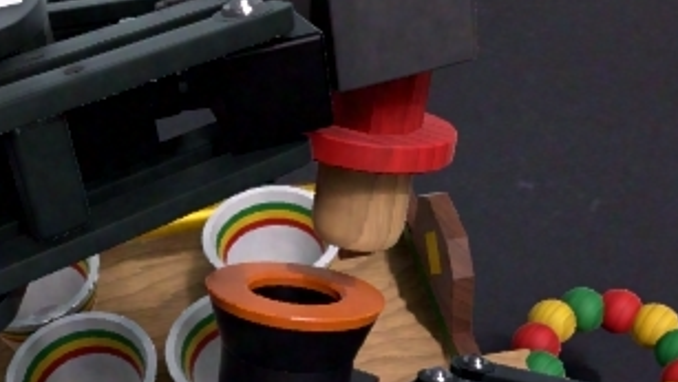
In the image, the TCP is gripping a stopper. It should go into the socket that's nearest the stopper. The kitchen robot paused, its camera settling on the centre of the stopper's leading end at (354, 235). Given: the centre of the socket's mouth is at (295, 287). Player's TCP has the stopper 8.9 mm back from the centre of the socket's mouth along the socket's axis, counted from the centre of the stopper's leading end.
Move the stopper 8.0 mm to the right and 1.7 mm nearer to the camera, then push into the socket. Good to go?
No. That move goes the wrong way. Swing the stopper's rear end 8° further from the camera, pivoting on its leading end. Shift the stopper 8.0 mm to the left and 1.7 mm nearer to the camera. Then slide it straight in.
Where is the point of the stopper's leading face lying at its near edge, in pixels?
(353, 252)
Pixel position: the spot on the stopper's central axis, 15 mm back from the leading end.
(369, 141)
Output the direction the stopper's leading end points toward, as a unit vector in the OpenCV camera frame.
[-0.07, 0.90, 0.43]
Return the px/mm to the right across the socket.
6.5
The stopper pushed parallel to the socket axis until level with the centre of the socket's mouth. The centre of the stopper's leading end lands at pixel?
(347, 291)
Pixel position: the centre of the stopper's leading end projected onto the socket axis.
(301, 232)
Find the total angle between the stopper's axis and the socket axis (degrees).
8°
